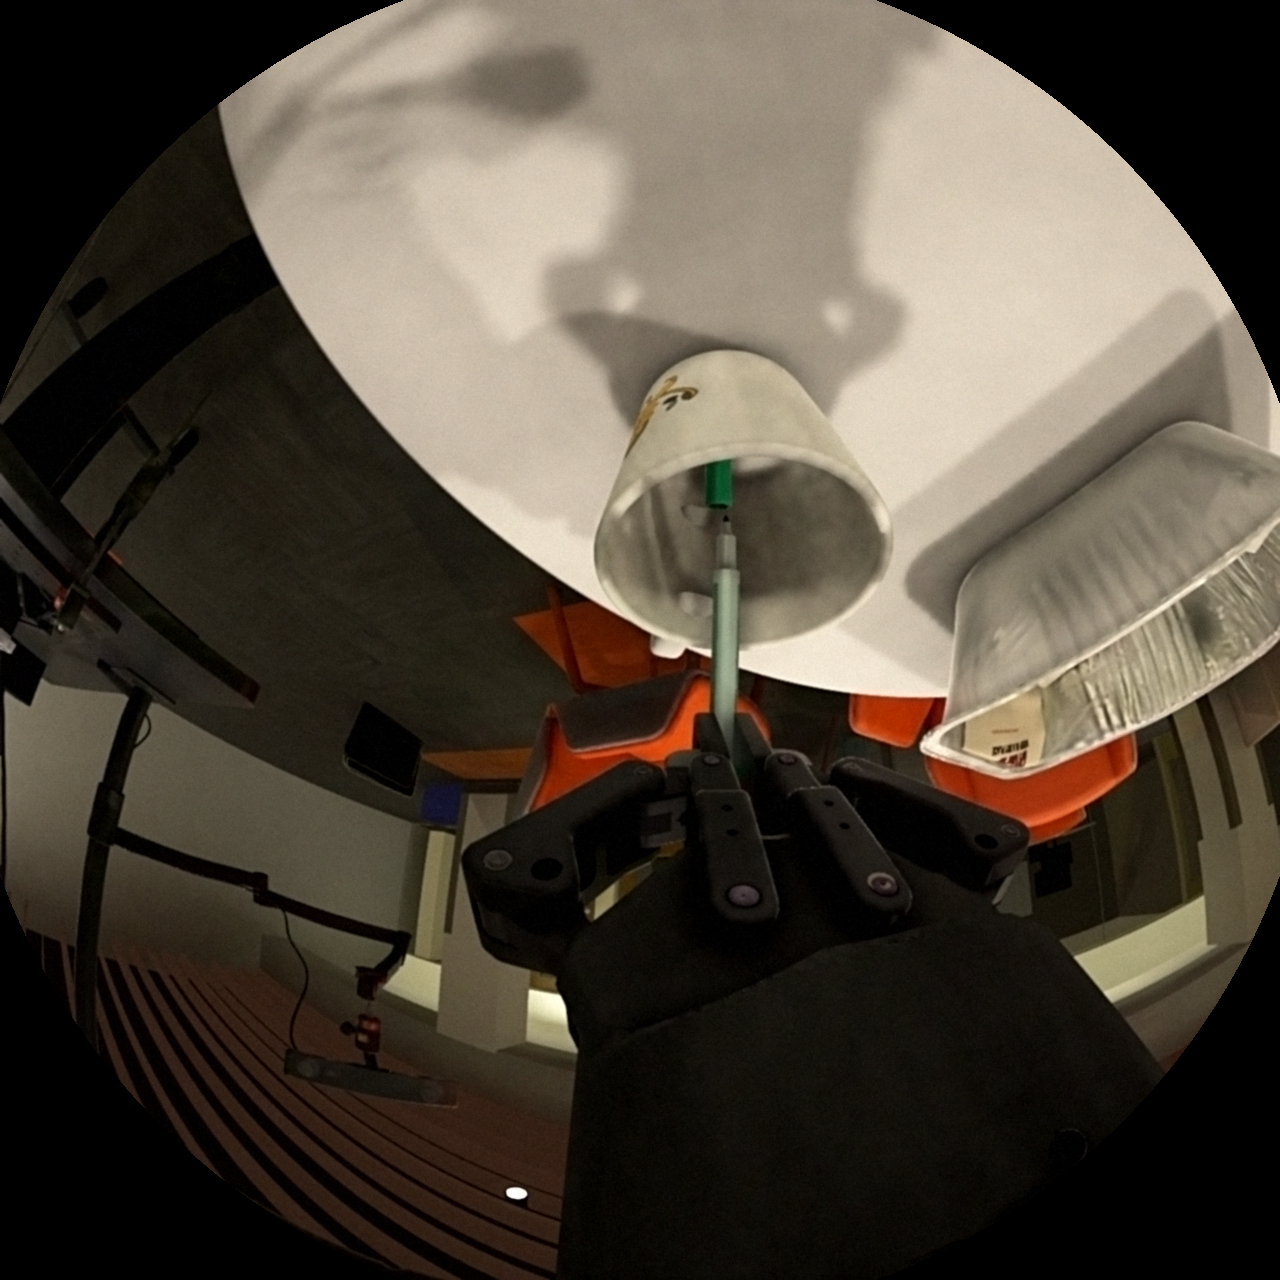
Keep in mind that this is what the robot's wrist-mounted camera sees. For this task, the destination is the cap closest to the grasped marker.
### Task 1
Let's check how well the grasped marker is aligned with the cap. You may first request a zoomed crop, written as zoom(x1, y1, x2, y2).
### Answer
zoom(660, 460, 790, 590)
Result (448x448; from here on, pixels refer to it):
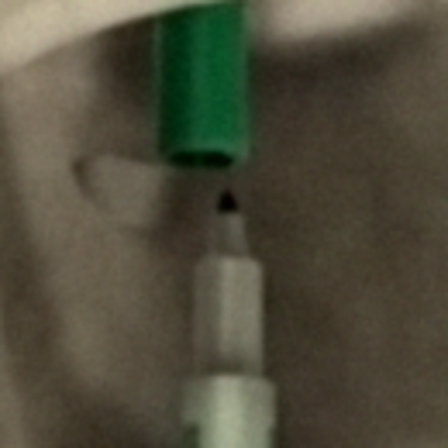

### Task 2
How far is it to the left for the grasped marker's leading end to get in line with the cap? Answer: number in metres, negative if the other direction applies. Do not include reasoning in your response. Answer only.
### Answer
0.0029

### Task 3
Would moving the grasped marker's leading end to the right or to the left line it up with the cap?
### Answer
left

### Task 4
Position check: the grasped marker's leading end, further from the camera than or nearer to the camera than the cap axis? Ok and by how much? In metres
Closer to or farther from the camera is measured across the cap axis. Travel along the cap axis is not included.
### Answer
nearer, 0.0026 m

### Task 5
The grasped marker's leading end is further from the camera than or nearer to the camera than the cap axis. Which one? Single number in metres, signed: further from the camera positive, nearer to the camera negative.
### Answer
-0.0026
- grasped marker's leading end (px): (227, 190)
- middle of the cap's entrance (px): (200, 159)
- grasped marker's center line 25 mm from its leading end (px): (228, 416)
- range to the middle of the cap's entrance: 18.2 cm
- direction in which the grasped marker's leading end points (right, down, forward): [0.03, -1.00, 0.02]
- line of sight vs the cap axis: 73 deg
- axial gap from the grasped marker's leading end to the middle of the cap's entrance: 0.0043 m
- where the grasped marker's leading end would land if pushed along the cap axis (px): (227, 152)
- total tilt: 1 deg
